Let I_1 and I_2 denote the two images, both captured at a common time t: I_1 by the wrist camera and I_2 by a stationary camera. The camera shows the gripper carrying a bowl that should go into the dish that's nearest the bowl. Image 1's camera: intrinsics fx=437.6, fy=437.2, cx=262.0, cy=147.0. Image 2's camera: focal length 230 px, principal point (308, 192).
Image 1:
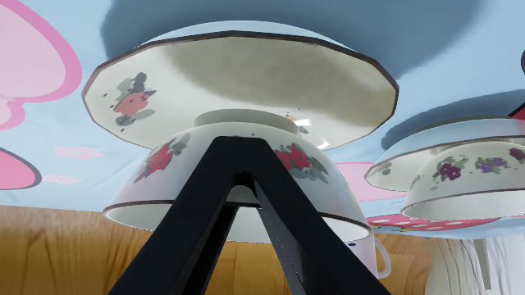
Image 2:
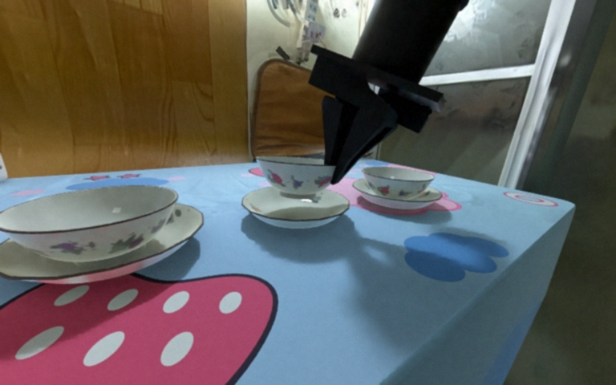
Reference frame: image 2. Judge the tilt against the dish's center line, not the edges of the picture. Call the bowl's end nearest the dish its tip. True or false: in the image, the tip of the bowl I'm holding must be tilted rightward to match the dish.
True
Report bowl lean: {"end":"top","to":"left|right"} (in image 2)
{"end":"top","to":"right"}
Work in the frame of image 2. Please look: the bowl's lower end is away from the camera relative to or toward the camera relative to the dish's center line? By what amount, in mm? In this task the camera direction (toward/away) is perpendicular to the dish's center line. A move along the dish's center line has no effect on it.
toward, 1.9 mm
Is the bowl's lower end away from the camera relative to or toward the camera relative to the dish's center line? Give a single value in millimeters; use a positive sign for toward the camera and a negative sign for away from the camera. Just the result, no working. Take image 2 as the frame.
1.9
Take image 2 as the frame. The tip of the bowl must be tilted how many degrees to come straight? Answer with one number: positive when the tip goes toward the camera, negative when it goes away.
-5°
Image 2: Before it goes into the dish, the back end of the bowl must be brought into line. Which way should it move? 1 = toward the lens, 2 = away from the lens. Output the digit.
1
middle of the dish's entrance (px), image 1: (243, 118)
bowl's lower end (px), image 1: (246, 129)
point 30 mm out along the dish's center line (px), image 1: (244, 195)
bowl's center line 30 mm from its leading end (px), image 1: (240, 208)
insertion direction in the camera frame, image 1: [-0.02, -0.95, 0.31]
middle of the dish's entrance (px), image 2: (296, 198)
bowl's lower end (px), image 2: (297, 194)
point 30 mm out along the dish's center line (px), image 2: (297, 171)
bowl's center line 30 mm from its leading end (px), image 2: (299, 166)
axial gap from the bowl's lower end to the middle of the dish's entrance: 5.4 mm
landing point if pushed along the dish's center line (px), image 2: (297, 199)
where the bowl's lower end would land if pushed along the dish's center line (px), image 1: (246, 116)
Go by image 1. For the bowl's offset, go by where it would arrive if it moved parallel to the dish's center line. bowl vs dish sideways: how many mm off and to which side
1.1 mm, right
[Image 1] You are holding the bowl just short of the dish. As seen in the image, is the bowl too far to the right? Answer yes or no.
Yes
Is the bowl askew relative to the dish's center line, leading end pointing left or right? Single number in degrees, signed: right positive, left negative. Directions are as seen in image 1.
5
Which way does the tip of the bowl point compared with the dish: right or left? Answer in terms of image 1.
Right
